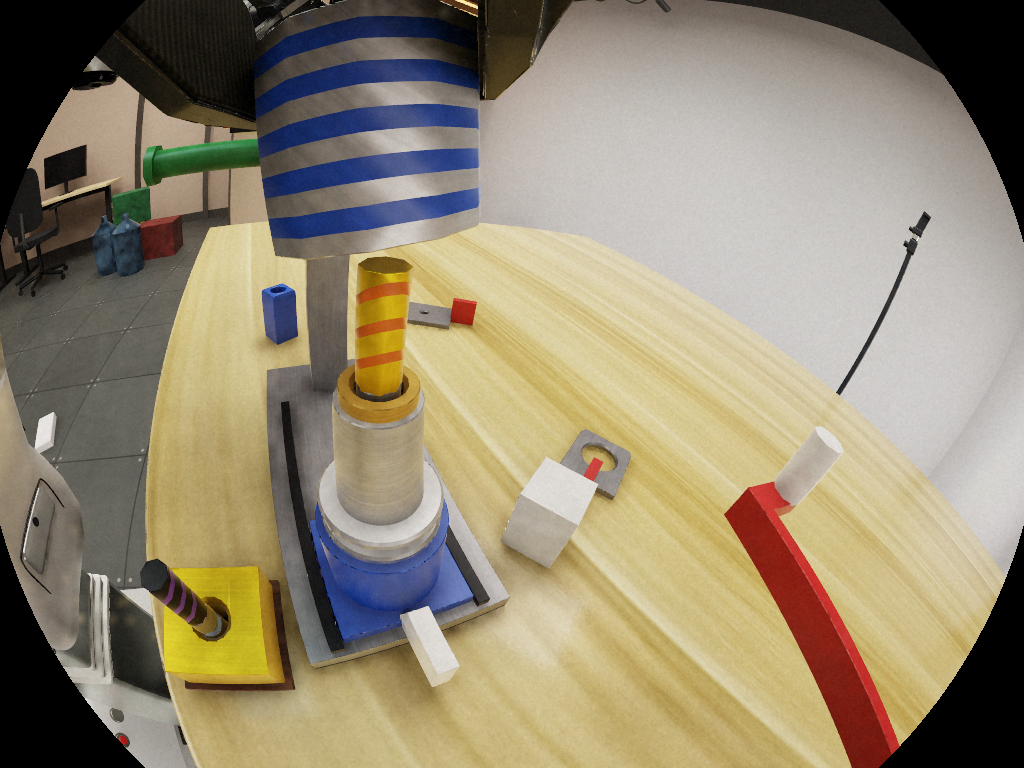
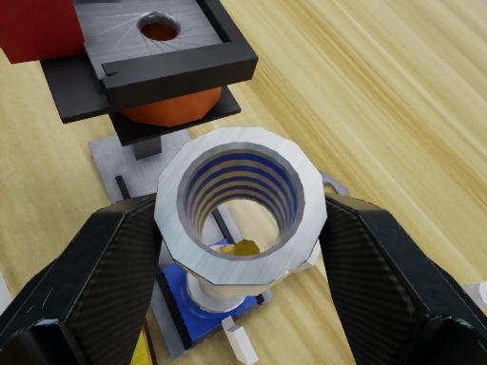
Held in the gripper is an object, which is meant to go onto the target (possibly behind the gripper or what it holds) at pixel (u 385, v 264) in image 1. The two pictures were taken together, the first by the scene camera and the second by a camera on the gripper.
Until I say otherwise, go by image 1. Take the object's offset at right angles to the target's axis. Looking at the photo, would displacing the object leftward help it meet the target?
No

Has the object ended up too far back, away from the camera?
Yes

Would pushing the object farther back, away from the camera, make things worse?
Yes

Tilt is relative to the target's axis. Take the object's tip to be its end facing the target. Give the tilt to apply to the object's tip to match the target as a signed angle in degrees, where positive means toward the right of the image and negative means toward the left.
-12°
